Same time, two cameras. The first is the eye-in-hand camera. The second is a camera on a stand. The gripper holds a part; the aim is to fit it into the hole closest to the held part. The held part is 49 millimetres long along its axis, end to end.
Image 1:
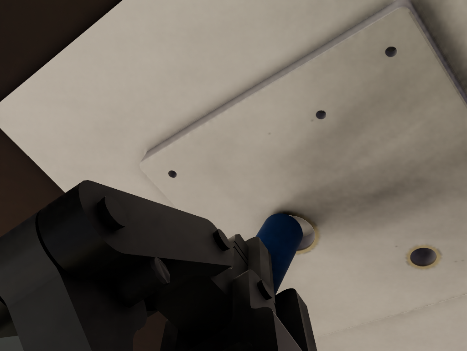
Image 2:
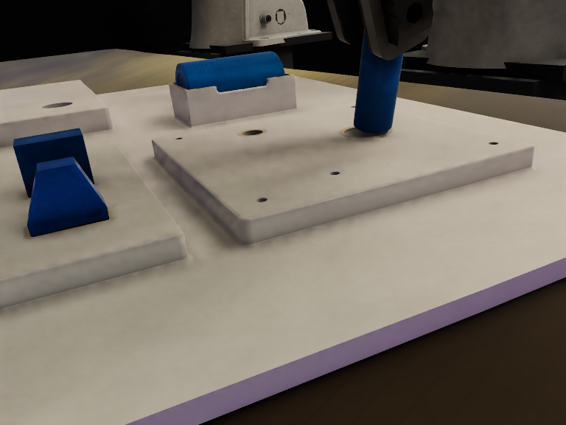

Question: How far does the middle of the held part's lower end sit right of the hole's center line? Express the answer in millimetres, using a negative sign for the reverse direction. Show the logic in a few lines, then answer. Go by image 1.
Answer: Leading end at (283, 231), hole at (291, 233)
Gap along the axis ≈ 2.8 mm
Pushed straight in, it lands at (284, 226)
Its miss has a component of 8.6 px left
Scale that way ≈ 2.63 px/mm
Offset = 8.6 / 2.63 = 3.3 mm
Final answer: -3.3
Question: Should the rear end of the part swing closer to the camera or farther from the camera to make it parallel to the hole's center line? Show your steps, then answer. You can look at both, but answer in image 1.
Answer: If it were straight, the part would be seen about 42° from end-on
It's seen about 35° from end-on
Its rear end leans 42 - 35 = 7° closer to the camera, so its leading end points farther from the camera
Final answer: Farther
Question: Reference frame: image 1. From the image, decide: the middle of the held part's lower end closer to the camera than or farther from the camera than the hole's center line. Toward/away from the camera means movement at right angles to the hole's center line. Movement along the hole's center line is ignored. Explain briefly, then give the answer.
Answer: Image 1: leading end at (283, 231), hole at (291, 233)
Image 2: leading end at (372, 126), hole at (365, 131)
Let g be the gap along the axis, d the offset away from image 1's camera, and s the offset to the right in image 1
s ≈ -3.3 mm
In image 1 it looks -0.3 mm out along the axis: 0.67 g + 0.74 d + 0.01 s = -0.3
In image 2 it looks 1.8 mm out along the axis: 0.97 g + 0.24 d + 0.04 s = 1.8
Solving: g = 2.7 mm, d = -2.8 mm
Final answer: Closer
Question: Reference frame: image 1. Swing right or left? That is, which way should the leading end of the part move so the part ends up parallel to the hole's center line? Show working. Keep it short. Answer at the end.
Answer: Leading end at (283, 231)
10 mm back along its center line: (275, 245)
If it were straight, that would be at (279, 249)
The difference has a component of 4.2 px left
At about 2.77 px/mm, that's 4.2 / 2.77 = 1.5 mm
Its rear end leans asin(1.5 / 10) = 9° that way, so its leading end points right
Final answer: Left
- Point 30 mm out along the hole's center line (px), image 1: (279, 291)
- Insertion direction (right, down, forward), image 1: [0.22, -0.57, 0.79]
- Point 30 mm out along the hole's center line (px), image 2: (364, 55)
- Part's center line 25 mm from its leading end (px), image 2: (380, 64)
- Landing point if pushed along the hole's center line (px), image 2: (372, 133)
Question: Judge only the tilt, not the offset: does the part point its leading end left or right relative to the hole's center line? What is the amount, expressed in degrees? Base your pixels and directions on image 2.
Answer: Left, 7 degrees
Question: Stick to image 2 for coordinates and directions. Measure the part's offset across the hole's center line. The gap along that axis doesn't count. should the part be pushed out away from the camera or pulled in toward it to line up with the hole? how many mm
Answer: pushed out away from the camera, 3.4 mm
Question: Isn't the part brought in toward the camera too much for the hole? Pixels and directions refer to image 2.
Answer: Yes
